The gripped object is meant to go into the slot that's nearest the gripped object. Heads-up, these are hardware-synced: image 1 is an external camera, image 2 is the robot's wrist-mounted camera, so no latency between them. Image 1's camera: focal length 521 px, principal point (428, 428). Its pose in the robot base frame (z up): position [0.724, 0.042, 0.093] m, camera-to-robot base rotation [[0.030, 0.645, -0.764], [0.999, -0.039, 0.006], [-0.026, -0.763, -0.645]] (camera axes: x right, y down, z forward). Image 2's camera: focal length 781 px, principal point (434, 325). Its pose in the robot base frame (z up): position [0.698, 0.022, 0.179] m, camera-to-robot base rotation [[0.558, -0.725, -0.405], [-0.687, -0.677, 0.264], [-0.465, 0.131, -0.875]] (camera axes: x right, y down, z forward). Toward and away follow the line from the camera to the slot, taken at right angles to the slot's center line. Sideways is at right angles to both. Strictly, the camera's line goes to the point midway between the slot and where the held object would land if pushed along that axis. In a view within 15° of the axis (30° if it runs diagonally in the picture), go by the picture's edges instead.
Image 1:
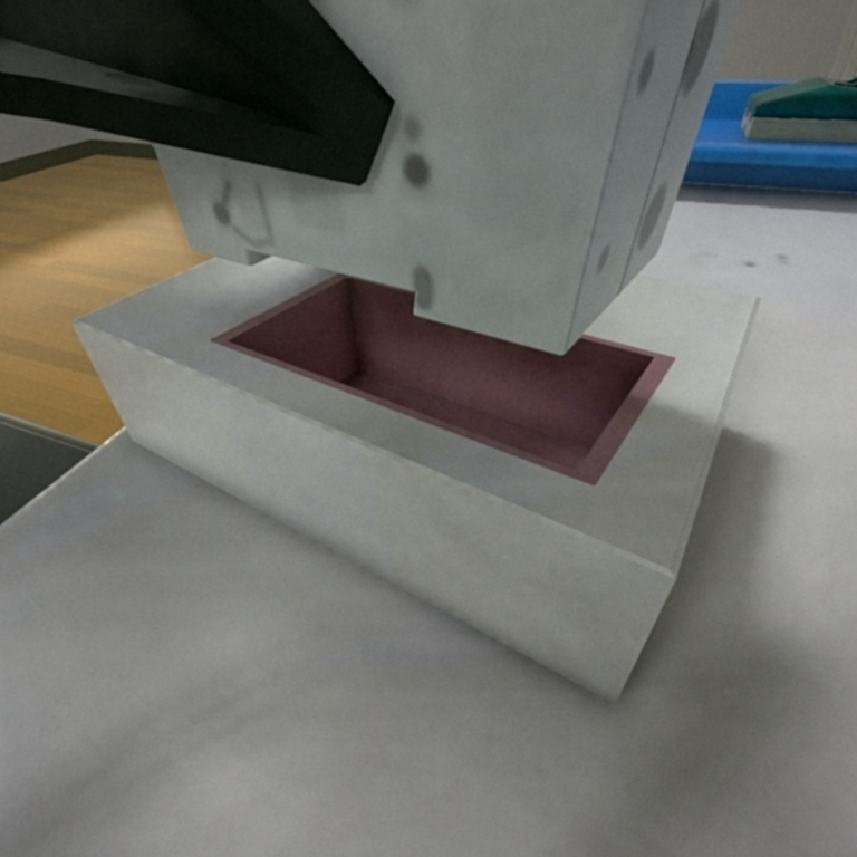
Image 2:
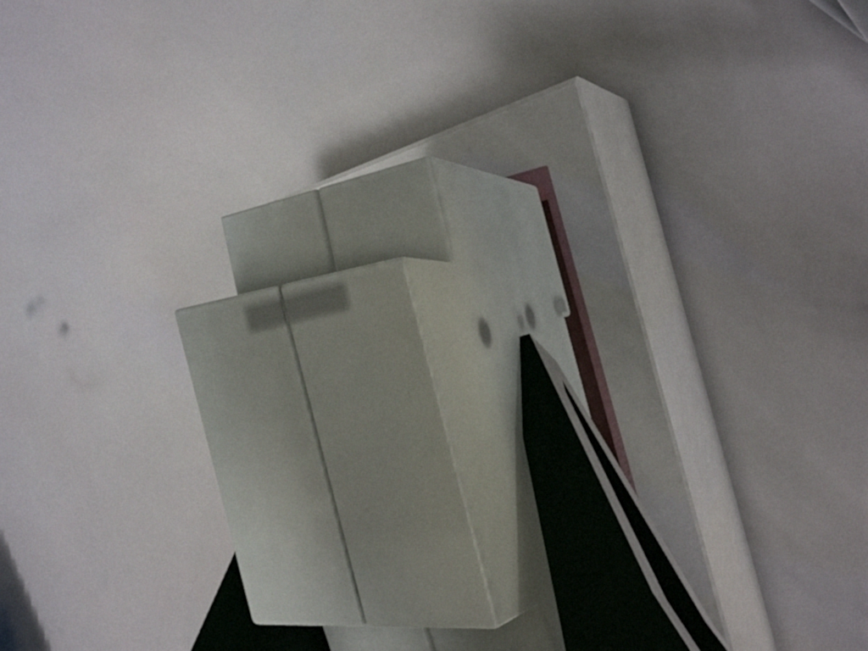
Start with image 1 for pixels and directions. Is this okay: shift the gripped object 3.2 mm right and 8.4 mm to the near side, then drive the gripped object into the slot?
Not yet. That move goes the wrong way. Shift the gripped object 3.2 mm right and 8.4 mm to the far side. Then push it straight in.
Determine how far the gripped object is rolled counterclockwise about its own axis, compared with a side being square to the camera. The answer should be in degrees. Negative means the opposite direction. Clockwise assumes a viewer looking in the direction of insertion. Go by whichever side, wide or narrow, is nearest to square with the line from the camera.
-35.6
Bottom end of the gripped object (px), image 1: (410, 254)
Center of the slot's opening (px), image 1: (431, 348)
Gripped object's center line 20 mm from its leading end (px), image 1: (400, 113)
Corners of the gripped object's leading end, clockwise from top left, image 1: (191, 254), (317, 196), (658, 255), (583, 361)
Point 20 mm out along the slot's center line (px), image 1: (429, 251)
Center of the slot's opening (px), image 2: (506, 393)
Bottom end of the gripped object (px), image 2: (497, 400)
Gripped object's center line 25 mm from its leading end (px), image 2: (432, 439)
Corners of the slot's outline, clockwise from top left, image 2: (378, 231), (540, 173), (649, 574), (476, 587)
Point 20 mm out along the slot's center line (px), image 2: (463, 416)
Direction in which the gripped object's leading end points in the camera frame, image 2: [0.44, -0.13, 0.89]
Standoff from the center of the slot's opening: 22.9 mm
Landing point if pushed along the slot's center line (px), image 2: (544, 375)
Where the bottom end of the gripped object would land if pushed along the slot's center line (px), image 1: (416, 372)
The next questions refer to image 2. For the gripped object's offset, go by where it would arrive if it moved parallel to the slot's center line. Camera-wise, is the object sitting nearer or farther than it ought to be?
nearer
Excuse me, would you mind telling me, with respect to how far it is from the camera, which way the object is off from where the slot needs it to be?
Too near the camera
